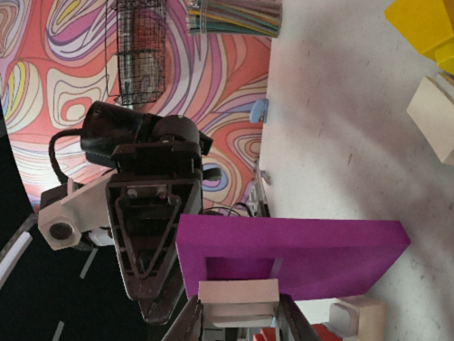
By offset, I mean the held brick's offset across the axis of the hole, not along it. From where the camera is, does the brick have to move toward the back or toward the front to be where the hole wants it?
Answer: front
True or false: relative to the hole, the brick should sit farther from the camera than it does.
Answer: False
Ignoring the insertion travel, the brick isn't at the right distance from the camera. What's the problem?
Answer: It's too far from the camera.
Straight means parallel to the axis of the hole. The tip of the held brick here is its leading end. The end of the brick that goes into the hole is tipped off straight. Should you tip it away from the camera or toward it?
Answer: away
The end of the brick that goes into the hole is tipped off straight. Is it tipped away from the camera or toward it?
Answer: toward
